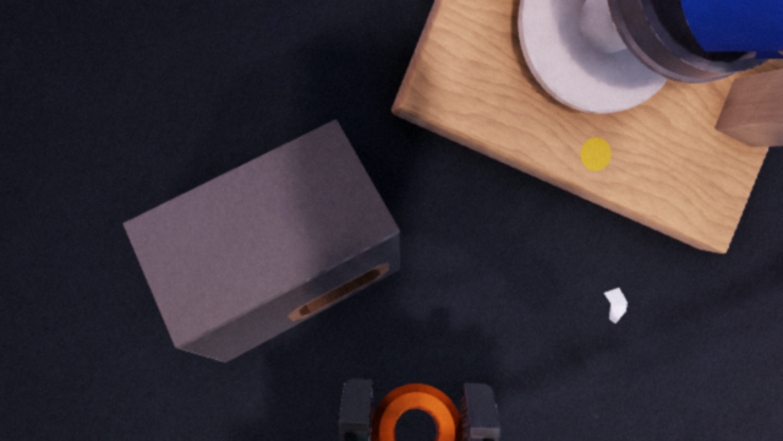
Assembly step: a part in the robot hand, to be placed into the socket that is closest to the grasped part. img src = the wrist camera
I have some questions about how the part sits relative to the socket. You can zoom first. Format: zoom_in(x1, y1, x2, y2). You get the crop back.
zoom_in(190, 151, 480, 441)
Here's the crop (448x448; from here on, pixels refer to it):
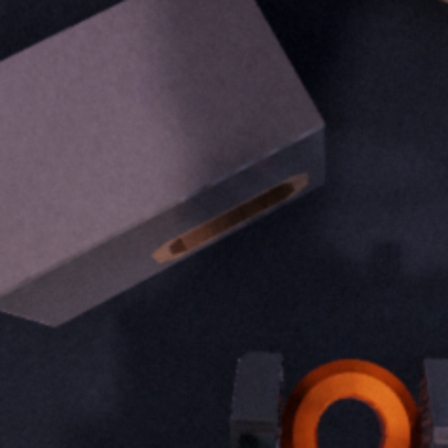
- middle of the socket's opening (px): (232,218)
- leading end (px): (316,369)
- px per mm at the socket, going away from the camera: 1.1
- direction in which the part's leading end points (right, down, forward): [-0.47, -0.84, 0.27]
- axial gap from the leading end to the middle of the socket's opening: 33.8 mm
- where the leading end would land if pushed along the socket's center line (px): (235,213)
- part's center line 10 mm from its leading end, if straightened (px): (342,418)
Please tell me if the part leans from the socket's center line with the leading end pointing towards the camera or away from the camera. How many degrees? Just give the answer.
0°
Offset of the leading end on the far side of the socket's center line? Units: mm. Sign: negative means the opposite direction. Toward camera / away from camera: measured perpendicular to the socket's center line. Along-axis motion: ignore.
-2.5
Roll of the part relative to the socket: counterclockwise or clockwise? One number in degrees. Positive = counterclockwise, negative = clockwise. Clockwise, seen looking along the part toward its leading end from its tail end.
-2
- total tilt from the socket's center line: 0°
